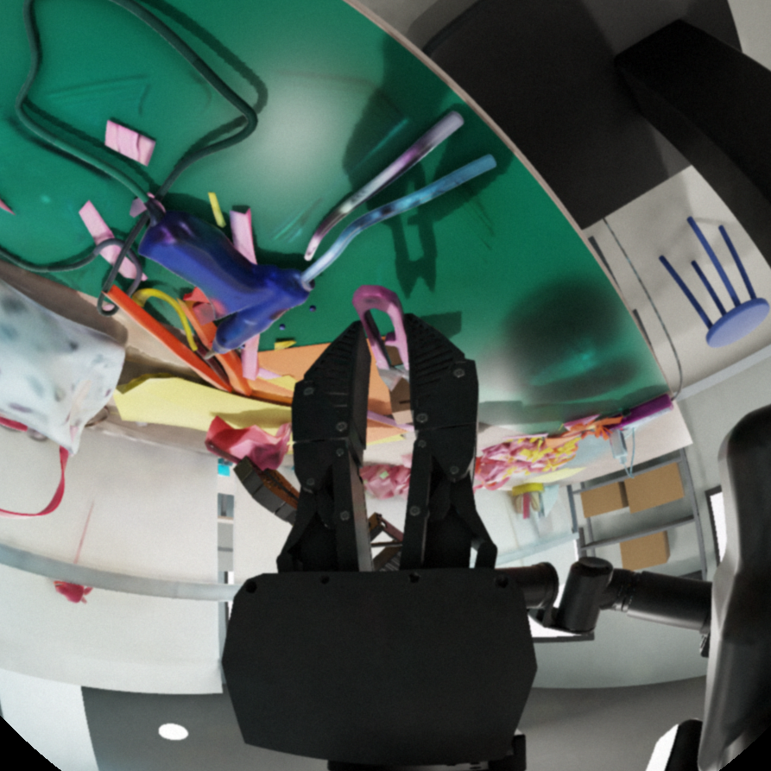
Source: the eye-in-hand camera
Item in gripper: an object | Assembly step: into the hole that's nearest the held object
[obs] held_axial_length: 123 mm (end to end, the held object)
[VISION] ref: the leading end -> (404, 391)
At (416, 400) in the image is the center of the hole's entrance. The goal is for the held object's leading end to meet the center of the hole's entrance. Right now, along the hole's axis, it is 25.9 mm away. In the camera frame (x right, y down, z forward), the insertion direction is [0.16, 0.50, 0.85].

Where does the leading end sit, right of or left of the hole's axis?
Left
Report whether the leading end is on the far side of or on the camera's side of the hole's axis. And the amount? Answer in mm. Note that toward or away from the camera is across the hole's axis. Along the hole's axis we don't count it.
Camera's side, 0.2 mm
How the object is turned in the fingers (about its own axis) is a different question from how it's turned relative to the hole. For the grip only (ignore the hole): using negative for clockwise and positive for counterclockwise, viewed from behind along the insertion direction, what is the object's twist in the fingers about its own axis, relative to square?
-7°
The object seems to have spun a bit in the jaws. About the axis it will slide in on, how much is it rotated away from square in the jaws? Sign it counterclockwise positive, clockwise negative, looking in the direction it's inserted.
-7°
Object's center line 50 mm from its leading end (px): (393, 360)
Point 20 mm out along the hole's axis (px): (413, 391)
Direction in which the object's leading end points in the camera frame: [0.17, 0.50, 0.85]
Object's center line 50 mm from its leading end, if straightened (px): (393, 360)
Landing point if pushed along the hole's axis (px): (408, 403)
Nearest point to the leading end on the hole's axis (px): (412, 388)
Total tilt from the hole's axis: 0°
